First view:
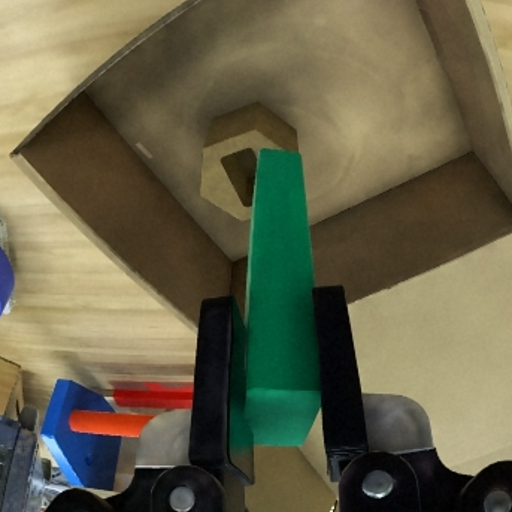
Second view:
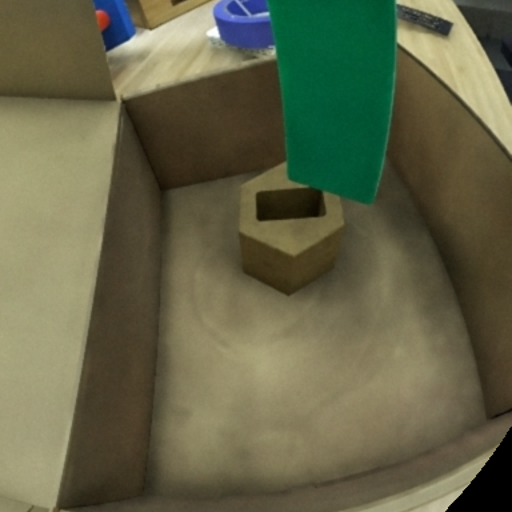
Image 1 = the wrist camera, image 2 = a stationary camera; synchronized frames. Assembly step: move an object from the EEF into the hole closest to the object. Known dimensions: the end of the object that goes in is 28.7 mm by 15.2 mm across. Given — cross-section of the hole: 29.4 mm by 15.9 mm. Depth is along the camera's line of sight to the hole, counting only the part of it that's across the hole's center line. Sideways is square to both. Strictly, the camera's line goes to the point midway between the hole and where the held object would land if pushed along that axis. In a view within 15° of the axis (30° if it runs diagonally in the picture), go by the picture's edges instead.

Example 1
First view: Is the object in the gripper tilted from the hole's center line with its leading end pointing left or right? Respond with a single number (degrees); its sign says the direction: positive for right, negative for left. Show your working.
Leading end at x=275, y=184
50 mm back along its center line: x=275, y=285
If it were straight, that would be at x=276, y=284
The difference has a component of 1.0 px left
At about 3.7 px/mm, that's 1.0 / 3.7 = 0.3 mm
Its rear end leans asin(0.3 / 50) = 0° that way
=> 0
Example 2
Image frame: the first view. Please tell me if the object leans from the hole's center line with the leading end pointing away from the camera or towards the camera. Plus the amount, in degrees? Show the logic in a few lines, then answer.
If it were straight, the object would be seen about 33° from end-on
It's seen about 33° from end-on
Its rear end leans 33 - 33 = 0°
=> 0°
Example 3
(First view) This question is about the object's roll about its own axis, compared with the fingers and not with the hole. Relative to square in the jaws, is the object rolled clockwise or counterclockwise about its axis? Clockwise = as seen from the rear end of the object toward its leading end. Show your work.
Across its leading end, its midline runs from x=254, y=181 to x=296, y=186
Square in the fingers, that would run from x=254, y=186 to x=296, y=181
So it's rolled about 15° clockwise
=> clockwise
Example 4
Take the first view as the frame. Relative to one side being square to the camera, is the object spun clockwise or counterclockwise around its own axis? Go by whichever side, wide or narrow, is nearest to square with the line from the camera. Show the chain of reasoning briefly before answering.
Across its leading end, its midline runs from x=254, y=181 to x=296, y=186
Square to the camera, that would run from x=254, y=184 to x=296, y=184
So it's rolled about 7° clockwise
=> clockwise
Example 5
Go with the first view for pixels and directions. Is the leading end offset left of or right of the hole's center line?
right
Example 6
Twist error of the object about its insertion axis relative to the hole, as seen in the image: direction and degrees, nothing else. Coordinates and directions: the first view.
clockwise 28°
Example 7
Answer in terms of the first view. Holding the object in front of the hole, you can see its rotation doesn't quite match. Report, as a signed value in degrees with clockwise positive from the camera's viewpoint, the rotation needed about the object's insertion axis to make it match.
-28 degrees
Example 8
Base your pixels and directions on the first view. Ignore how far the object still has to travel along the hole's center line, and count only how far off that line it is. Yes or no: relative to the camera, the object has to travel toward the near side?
No
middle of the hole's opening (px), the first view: x=247, y=178
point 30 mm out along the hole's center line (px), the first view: x=244, y=218
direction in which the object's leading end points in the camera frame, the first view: [-0.05, -0.64, 0.77]
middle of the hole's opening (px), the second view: x=290, y=203
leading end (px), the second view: x=335, y=175
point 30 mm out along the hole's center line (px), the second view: x=289, y=147
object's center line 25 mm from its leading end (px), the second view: x=339, y=105
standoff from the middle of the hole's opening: 33.5 mm
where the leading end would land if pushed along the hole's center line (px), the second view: x=325, y=238
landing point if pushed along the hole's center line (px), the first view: x=275, y=142
